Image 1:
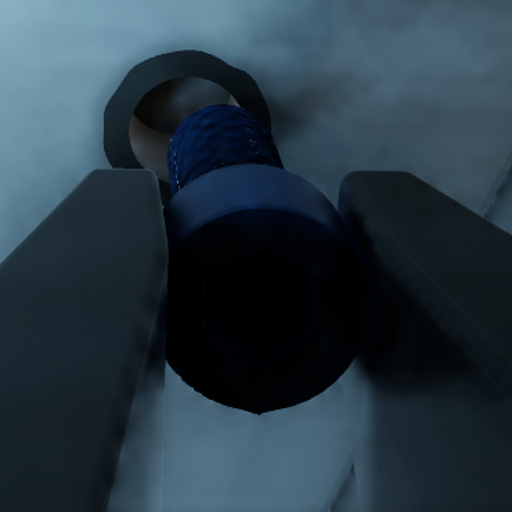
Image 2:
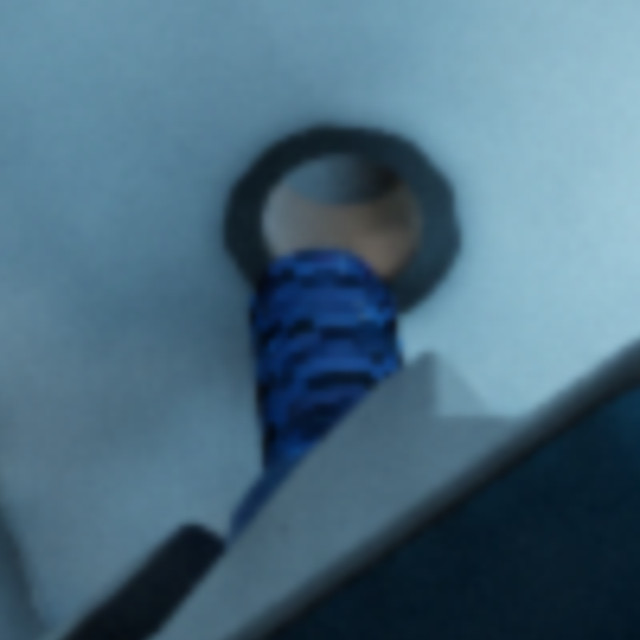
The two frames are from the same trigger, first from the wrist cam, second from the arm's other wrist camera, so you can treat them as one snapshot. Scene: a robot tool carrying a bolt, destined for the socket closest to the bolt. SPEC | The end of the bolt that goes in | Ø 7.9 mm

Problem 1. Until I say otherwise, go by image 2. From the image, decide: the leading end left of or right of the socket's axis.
Left

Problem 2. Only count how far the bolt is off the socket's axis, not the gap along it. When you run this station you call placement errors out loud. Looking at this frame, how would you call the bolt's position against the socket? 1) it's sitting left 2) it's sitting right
1

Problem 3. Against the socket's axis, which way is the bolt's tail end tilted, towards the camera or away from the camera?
Away

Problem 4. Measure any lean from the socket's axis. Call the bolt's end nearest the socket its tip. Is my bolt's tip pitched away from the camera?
No.

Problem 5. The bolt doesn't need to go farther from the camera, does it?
No, it doesn't.

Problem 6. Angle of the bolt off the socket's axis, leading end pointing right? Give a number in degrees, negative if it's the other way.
-4
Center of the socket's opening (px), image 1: (187, 131)
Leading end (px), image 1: (221, 154)
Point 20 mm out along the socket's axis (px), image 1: (211, 252)
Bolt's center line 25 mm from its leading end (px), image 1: (256, 291)
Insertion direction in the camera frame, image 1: [0.00, -0.23, 0.97]
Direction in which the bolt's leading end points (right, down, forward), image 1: [0.01, -0.14, 0.99]
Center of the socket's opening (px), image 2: (342, 226)
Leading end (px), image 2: (321, 308)
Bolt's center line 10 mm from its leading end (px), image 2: (335, 420)
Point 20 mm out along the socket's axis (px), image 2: (344, 428)
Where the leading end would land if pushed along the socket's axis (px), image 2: (321, 253)
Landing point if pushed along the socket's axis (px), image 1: (213, 124)

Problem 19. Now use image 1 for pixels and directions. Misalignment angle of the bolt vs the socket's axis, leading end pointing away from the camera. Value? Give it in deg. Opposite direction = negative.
5

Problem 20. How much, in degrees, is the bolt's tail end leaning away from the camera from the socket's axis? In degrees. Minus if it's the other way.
-5
